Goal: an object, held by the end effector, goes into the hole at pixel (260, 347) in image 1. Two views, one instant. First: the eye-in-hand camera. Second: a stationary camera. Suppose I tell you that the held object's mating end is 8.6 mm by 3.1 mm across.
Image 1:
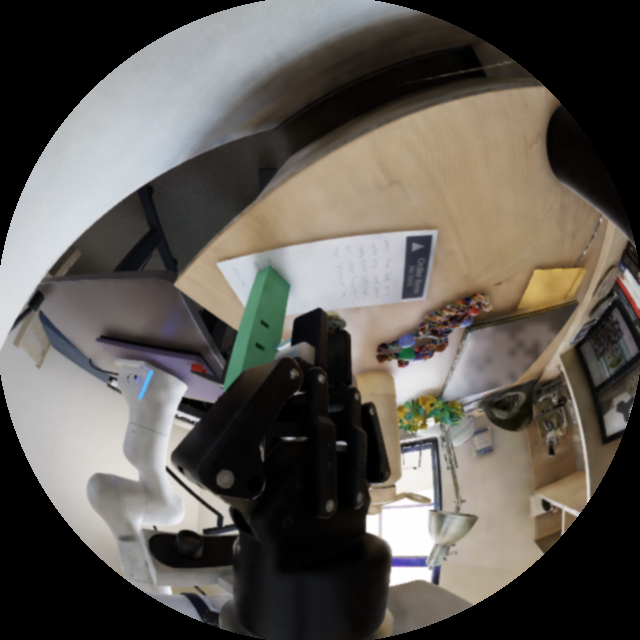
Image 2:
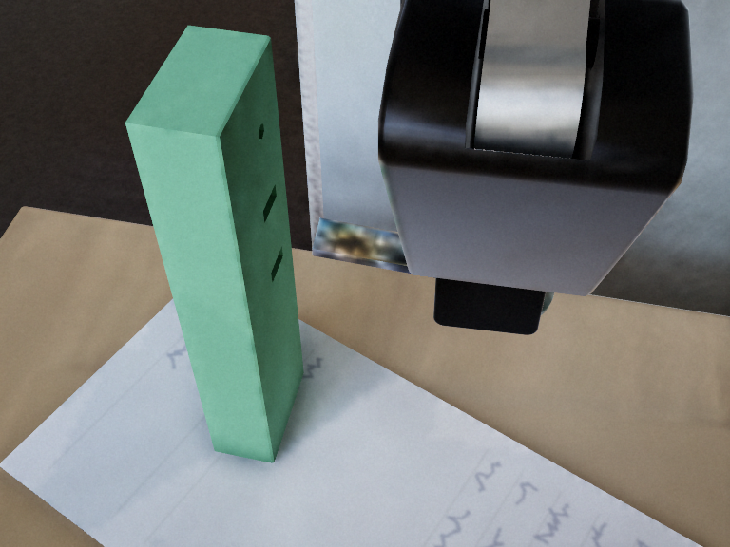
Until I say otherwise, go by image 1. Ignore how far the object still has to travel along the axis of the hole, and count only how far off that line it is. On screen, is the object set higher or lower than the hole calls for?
lower
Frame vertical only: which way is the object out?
Toward the bottom
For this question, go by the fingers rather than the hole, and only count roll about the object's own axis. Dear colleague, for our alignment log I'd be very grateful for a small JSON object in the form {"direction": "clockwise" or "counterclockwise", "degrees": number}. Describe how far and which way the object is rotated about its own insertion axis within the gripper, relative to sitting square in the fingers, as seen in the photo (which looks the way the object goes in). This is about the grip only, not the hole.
{"direction": "counterclockwise", "degrees": 9}
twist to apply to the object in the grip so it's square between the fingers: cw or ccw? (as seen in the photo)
cw
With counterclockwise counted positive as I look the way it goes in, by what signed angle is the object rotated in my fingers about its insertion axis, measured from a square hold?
9°
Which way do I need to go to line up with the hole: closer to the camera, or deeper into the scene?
Closer to the camera.
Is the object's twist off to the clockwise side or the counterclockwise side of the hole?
counterclockwise
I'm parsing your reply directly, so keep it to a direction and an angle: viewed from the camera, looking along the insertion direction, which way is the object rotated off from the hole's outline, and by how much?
counterclockwise 10°
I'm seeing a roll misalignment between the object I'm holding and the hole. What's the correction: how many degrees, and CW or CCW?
10° CW
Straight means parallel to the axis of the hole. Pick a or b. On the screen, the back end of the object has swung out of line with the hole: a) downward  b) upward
b
